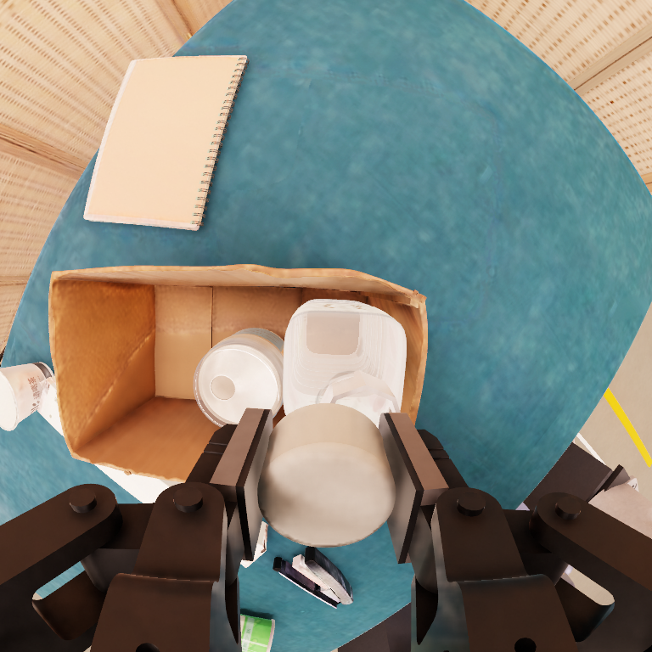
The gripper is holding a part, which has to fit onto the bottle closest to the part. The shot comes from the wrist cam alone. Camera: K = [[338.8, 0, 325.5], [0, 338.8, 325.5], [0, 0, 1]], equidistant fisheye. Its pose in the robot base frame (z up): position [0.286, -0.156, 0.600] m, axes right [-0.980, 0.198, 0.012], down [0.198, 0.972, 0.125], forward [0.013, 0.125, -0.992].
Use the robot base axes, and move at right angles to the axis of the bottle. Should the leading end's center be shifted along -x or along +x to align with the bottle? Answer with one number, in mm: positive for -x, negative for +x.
12

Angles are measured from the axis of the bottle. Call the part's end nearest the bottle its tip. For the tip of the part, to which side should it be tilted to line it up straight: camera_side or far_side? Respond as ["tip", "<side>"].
["tip", "far_side"]

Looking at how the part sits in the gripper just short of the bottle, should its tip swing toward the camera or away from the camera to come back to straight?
Its tip should swing 4.4° away from the camera.

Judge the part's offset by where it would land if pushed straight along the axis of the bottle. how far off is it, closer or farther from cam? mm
farther, 2 mm

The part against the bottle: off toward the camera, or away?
away

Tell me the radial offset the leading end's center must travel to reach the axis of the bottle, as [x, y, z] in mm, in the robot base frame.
[-11.7, -1.0, 0.0]

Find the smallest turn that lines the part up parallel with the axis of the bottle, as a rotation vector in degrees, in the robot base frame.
[4, -1, 0]

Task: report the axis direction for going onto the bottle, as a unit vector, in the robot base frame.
[0.00, 0.00, -1.00]
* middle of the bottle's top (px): (362, 426)
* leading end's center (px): (325, 455)
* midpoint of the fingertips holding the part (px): (325, 452)
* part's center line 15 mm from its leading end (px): (326, 489)
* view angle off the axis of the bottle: 25.2°
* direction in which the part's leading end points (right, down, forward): [-0.01, -0.20, 0.98]
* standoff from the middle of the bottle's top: 12 mm
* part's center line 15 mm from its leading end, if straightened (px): (326, 485)
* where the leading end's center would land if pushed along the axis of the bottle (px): (325, 436)
